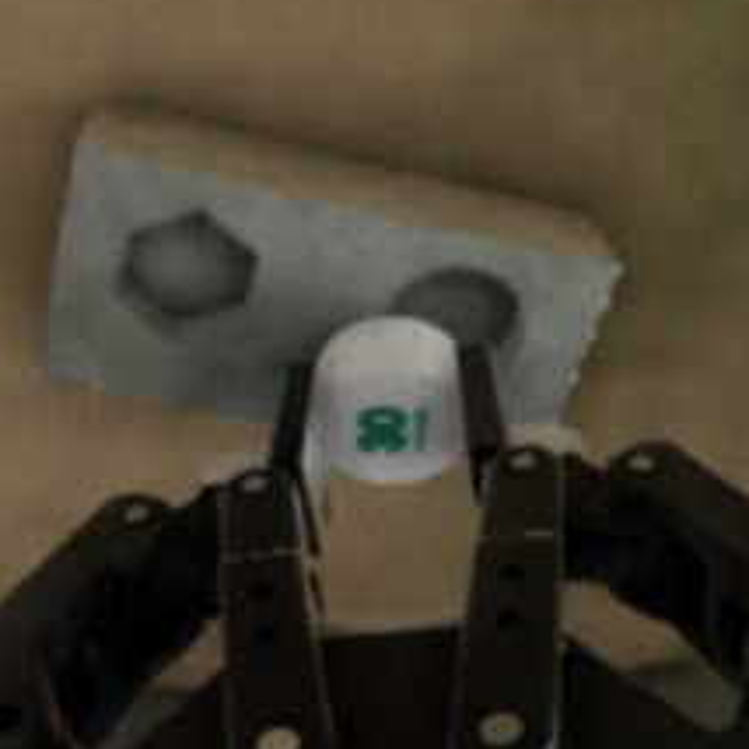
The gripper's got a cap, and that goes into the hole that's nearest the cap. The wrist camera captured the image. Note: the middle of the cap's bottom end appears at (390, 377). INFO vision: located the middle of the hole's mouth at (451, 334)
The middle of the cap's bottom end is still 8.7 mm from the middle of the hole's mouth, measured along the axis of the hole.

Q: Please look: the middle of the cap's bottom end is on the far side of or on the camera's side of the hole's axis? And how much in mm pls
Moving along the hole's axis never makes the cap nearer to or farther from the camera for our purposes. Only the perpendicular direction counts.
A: Far side, 0.9 mm
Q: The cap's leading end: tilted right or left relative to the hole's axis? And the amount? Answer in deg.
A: Right, 5°
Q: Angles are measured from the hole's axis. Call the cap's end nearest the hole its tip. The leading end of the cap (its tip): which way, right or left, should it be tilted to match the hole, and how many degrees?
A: Left, 5°
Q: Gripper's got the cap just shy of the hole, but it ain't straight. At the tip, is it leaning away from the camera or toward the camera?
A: Toward
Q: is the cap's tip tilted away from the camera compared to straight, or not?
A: no
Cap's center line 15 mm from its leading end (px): (394, 427)
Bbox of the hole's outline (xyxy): [375, 266, 526, 396]
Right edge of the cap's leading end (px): (465, 362)
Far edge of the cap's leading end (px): (406, 430)
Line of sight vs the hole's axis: 32°
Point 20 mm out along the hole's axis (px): (468, 387)
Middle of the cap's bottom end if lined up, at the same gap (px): (458, 356)
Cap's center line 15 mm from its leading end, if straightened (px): (399, 420)
